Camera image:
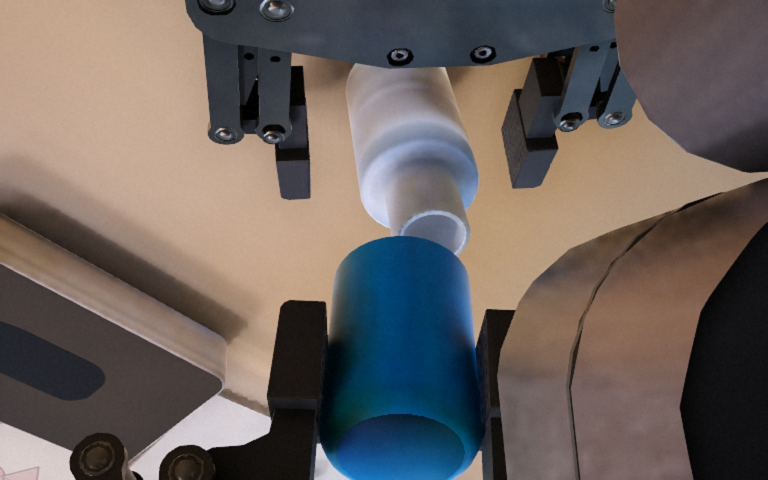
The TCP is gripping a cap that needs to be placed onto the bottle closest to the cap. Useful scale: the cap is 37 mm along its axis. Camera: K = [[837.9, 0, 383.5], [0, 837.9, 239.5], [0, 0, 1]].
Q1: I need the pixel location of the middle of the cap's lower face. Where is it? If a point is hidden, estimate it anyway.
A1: [401, 288]
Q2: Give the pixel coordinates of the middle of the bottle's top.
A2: [431, 237]
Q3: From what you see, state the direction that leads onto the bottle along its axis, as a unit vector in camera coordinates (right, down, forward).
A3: [-0.11, -0.65, 0.75]
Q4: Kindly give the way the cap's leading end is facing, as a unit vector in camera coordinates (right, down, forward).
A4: [0.02, -0.65, 0.76]
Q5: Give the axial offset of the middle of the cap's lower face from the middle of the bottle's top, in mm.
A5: 13.8 mm
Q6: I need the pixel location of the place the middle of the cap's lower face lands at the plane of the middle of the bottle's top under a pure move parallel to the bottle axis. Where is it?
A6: [393, 240]
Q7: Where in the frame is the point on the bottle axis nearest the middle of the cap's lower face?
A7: [442, 284]
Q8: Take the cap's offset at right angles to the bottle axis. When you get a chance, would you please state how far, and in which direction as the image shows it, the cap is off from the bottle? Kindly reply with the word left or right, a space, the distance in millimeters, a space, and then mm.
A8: left 7.8 mm
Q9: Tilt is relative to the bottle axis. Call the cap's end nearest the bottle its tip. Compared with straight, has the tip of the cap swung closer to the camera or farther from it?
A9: farther
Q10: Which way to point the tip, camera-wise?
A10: Toward the camera.
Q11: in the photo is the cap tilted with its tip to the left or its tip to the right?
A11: right
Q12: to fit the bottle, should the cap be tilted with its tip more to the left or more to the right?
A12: left
